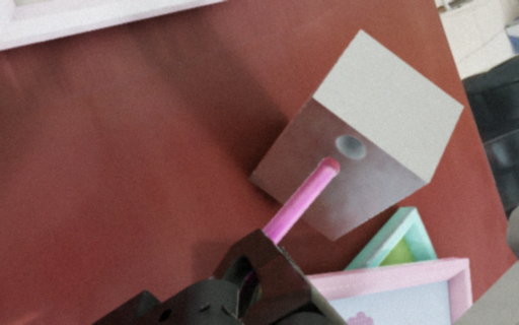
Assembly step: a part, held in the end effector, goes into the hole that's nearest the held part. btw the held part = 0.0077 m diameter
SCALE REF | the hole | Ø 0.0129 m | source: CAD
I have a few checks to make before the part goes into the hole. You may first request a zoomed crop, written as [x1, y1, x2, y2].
[250, 100, 380, 230]
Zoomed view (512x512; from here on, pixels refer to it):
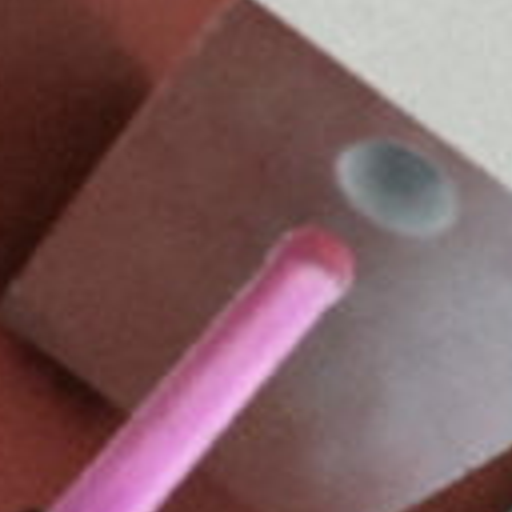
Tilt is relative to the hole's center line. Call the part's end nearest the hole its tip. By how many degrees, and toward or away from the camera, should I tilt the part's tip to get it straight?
12 degrees, away from the camera.
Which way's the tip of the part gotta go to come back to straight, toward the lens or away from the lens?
Away
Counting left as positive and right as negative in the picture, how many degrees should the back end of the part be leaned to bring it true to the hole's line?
-8°
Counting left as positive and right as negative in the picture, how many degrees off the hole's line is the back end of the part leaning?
8°
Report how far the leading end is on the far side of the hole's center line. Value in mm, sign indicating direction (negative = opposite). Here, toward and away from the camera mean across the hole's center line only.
-3.5
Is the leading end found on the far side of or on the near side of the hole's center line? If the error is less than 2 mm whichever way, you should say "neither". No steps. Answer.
near side
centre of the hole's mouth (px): (395, 188)
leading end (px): (327, 247)
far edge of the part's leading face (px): (320, 262)
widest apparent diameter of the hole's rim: 127 px
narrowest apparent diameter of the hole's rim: 78 px
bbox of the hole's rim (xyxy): [337, 141, 453, 233]
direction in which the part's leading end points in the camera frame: [0.65, -0.70, 0.31]
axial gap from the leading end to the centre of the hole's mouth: 13.4 mm
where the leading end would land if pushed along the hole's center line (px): (383, 157)
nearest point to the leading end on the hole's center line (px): (340, 278)
